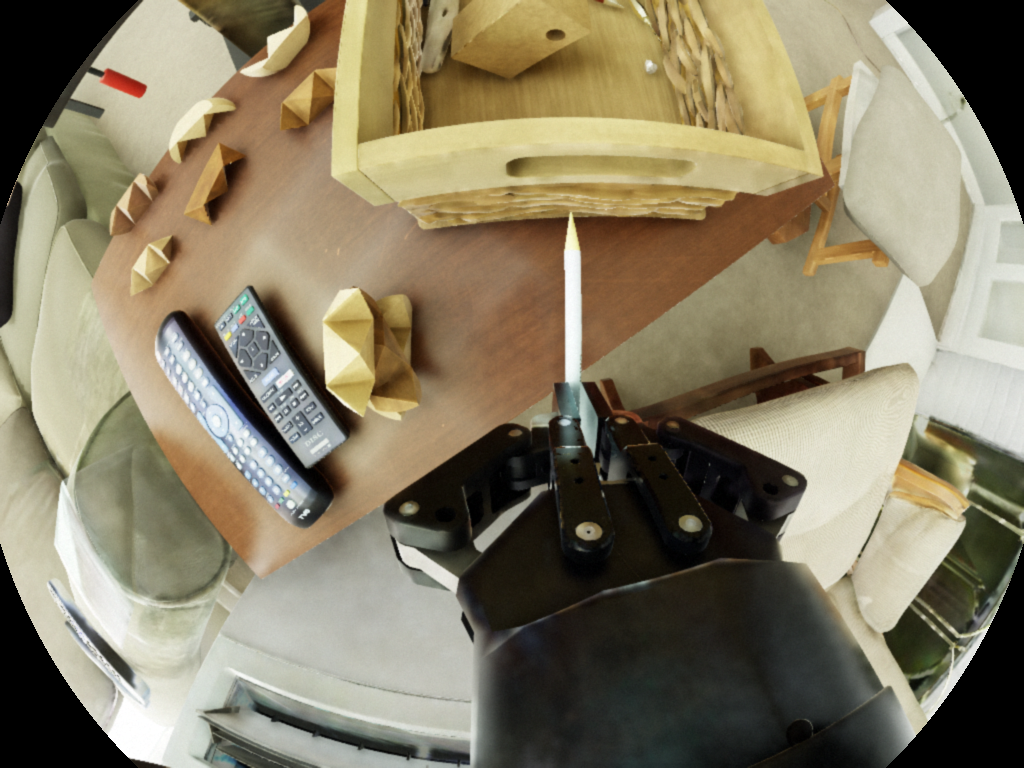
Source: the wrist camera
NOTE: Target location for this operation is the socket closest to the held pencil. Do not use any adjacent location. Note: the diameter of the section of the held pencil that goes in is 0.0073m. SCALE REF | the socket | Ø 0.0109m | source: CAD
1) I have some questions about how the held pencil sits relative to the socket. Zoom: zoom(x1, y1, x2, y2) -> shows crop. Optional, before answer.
zoom(380, 0, 740, 360)
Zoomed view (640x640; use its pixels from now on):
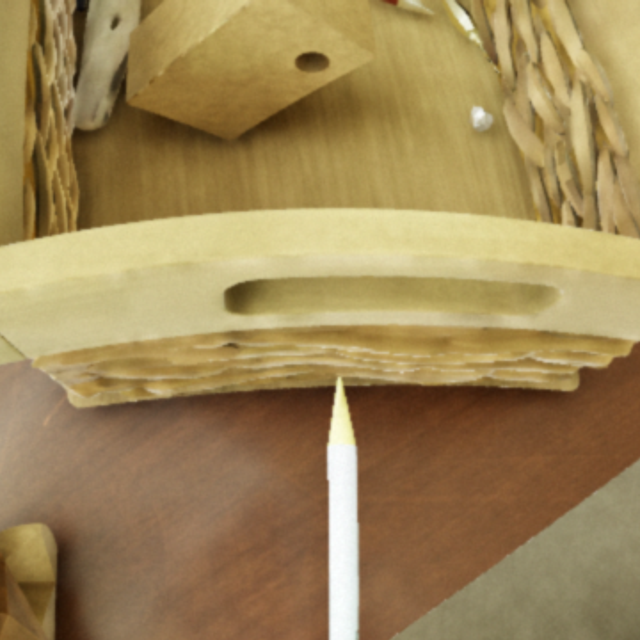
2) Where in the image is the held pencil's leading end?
(339, 377)
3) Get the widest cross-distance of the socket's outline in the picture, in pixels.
36 px
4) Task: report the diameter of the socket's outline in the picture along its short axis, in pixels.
21 px
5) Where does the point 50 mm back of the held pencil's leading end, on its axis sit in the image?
(343, 563)
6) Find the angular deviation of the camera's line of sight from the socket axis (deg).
48°
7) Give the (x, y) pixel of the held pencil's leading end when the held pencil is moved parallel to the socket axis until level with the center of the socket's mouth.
(318, 62)
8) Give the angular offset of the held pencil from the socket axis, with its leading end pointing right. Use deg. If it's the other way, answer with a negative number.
0
